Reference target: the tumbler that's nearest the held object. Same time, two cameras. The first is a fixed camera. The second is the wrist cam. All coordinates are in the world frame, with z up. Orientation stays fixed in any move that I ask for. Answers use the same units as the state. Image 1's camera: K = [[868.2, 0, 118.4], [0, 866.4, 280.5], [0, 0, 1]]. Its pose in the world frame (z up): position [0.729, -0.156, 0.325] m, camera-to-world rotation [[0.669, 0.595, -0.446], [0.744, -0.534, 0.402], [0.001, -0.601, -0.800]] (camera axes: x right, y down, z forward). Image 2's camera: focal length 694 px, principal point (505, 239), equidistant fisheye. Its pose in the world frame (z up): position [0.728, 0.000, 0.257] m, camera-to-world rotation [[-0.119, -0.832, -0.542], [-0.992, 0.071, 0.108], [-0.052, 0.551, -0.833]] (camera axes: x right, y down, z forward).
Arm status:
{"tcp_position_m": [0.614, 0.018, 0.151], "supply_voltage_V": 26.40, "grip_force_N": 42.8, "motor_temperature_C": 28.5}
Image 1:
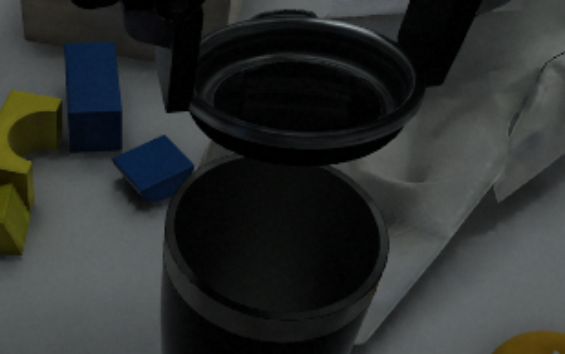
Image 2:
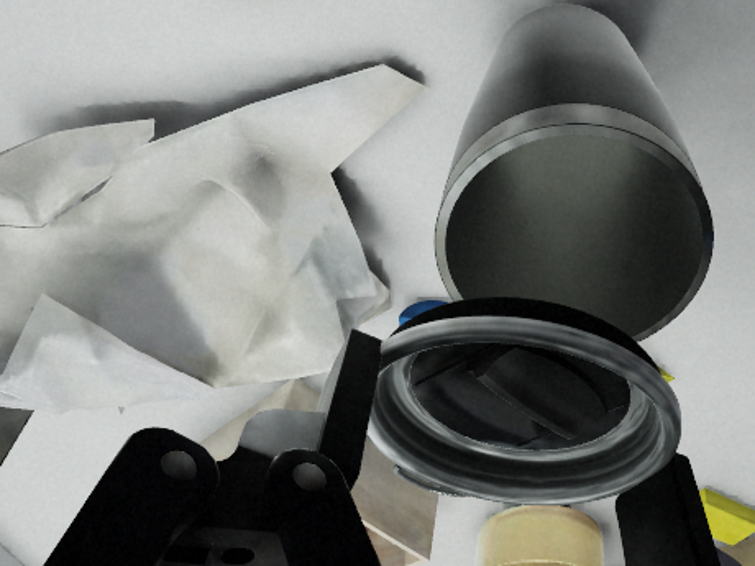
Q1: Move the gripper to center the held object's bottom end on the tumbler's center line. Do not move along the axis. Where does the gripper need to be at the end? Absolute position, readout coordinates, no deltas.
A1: [0.626, 0.004, 0.151]
